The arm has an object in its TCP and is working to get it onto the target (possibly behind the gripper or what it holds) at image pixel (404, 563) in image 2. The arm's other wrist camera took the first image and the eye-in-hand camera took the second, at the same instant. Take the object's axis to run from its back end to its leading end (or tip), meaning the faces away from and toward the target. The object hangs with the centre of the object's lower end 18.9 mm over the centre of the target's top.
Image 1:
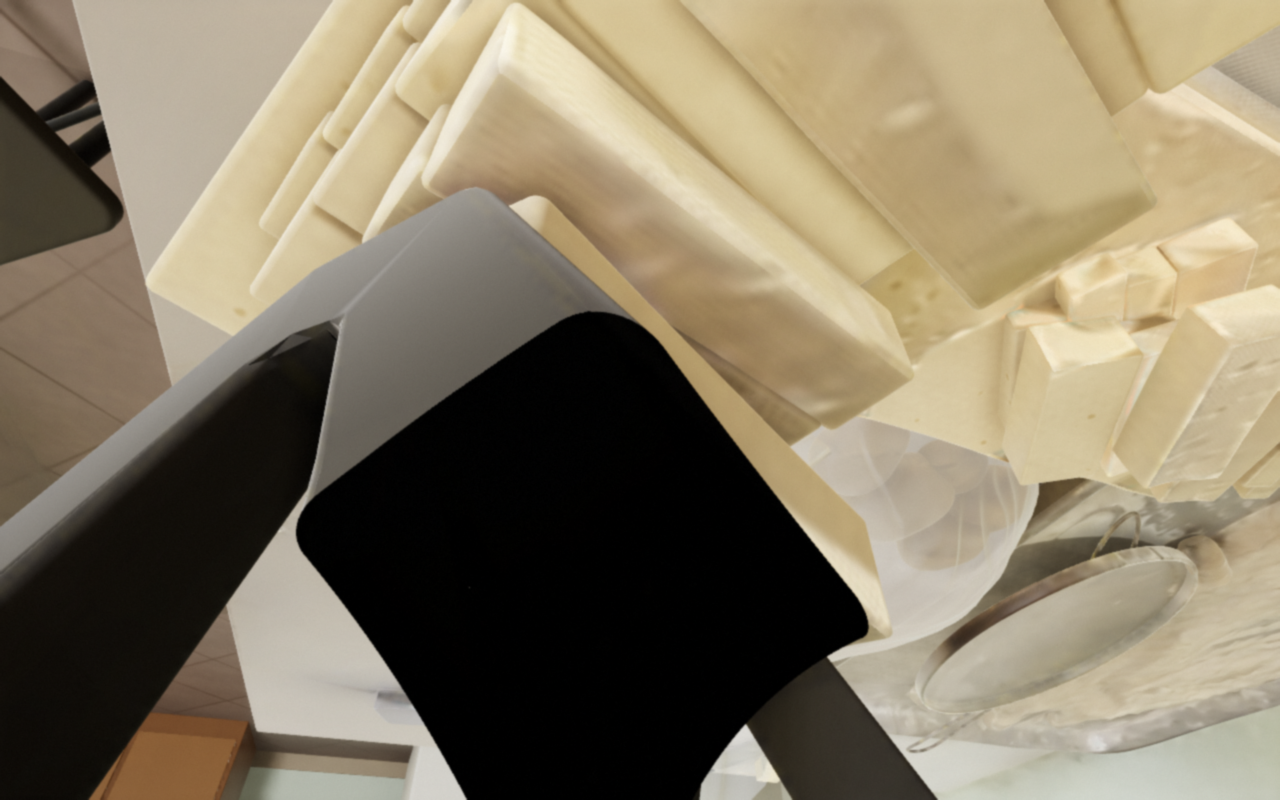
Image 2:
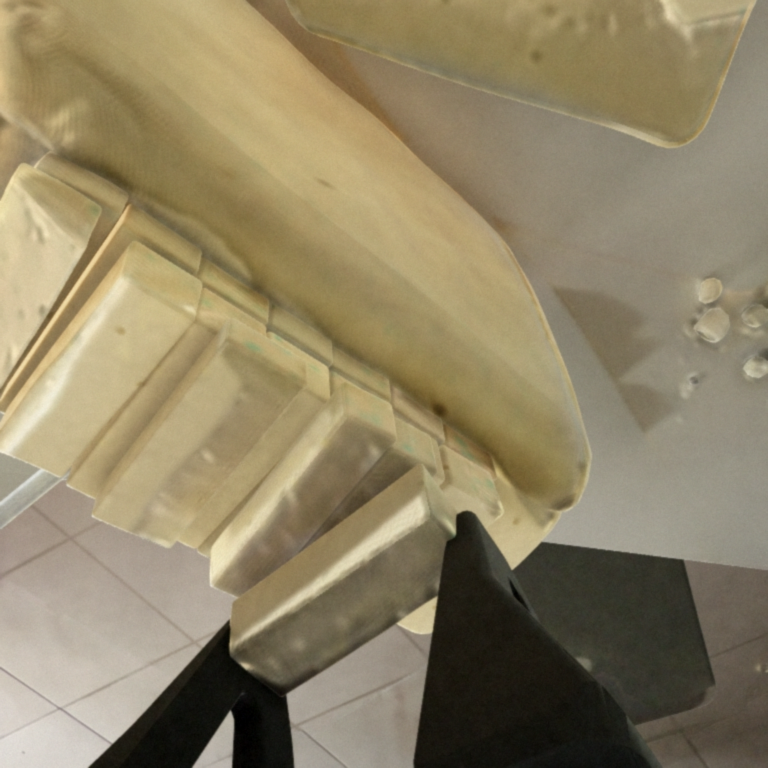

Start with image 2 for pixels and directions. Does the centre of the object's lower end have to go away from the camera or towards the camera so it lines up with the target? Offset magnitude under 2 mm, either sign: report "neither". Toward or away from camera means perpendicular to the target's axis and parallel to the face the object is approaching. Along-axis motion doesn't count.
away
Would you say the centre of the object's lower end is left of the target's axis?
yes
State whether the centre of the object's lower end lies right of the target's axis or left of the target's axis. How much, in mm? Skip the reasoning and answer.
12.0 mm left
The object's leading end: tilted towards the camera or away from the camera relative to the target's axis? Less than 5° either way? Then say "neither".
neither
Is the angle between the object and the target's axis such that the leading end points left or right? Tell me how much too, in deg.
1° right
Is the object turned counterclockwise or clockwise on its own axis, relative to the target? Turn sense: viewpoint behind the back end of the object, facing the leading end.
clockwise
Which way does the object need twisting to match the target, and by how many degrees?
Counterclockwise, 7°
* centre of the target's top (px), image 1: (467, 369)
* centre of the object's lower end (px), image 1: (652, 421)
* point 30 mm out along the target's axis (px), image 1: (411, 597)
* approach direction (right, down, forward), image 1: [0.00, -0.73, 0.68]
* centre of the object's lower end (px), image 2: (345, 562)
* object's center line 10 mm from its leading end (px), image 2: (347, 604)
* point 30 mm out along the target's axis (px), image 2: (421, 679)
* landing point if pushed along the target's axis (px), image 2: (340, 494)
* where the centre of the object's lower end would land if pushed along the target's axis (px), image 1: (649, 291)
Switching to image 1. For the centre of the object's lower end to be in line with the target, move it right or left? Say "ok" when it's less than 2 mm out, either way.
left
